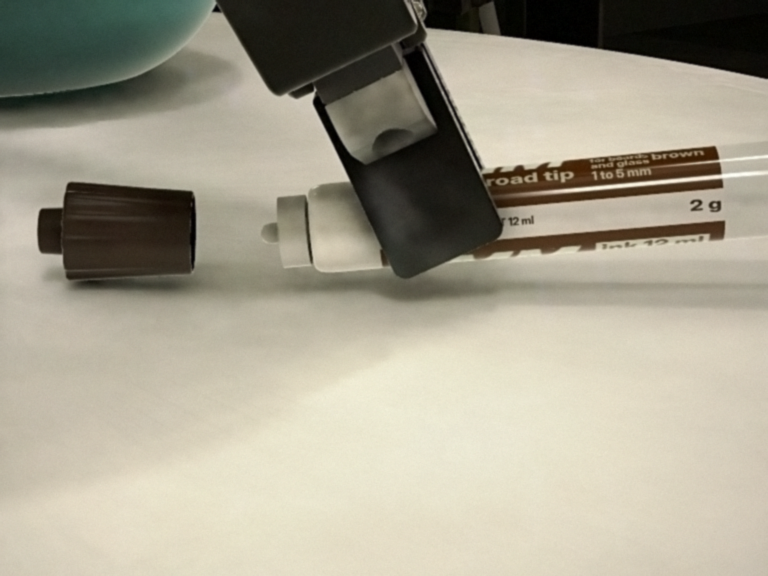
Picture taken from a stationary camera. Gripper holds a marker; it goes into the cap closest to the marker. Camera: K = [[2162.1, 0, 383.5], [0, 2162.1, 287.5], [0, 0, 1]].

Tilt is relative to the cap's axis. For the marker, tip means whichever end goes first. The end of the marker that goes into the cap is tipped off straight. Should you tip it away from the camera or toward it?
toward
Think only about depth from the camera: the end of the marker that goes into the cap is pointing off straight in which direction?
Away from the camera
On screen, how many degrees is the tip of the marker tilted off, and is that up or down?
6°, down
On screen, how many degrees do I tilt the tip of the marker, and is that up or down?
6°, up
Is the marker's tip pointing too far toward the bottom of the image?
Yes
